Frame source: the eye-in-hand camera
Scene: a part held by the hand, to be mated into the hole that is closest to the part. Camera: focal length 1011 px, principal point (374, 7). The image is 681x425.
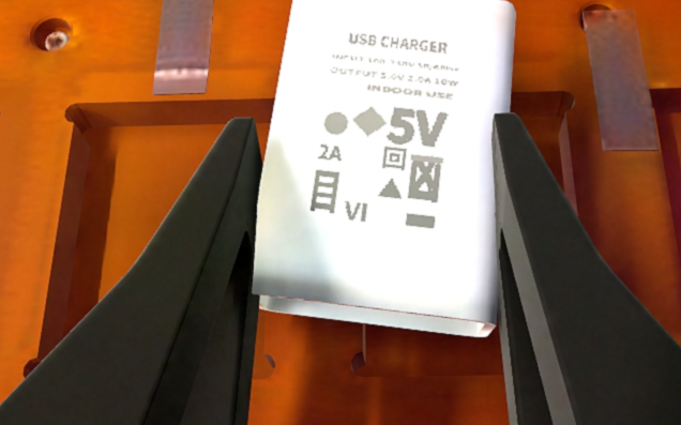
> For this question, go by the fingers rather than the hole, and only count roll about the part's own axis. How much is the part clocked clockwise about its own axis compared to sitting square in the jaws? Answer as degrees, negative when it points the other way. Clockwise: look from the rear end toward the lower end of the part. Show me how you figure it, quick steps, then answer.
Across its lower end, its midline runs from (287, 163) to (492, 186)
Square in the fingers, that would run from (286, 175) to (493, 173)
So it's rolled about 7° clockwise
Final answer: 7

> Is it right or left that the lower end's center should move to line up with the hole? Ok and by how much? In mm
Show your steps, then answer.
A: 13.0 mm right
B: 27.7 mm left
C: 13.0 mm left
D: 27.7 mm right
Lower end at (389, 174), hole at (469, 223)
Gap along the axis ≈ 8.0 mm
Pushed straight in, it lands at (390, 192)
Its miss has a component of 79.7 px left
Scale that way ≈ 6.12 px/mm
Offset = 79.7 / 6.12 = 13.0 mm
Final answer: A

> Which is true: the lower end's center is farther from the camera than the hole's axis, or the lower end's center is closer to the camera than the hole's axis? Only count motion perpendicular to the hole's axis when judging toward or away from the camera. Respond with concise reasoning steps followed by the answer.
Lower end at (389, 174), hole at (469, 223)
Gap along the axis ≈ 8.0 mm
Pushed straight in, it lands at (390, 192)
Its miss has a component of 28.1 px farther from the camera
Scale that way ≈ 5.87 px/mm
Offset = 28.1 / 5.87 = 4.8 mm
Final answer: Farther

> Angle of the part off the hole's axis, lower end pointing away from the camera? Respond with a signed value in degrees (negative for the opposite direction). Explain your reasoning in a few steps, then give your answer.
If it were straight, the part would be seen about 21° from end-on
It's seen about 13° from end-on
Its rear end leans 21 - 13 = 8° closer to the camera, so its lower end points farther from the camera
Final answer: 8

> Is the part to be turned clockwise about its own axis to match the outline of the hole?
No

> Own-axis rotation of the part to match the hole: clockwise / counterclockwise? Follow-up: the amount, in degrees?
8 degrees counterclockwise
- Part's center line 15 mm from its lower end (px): (387, 151)
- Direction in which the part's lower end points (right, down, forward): [0.03, 0.38, 0.93]
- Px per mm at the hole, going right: 6.2
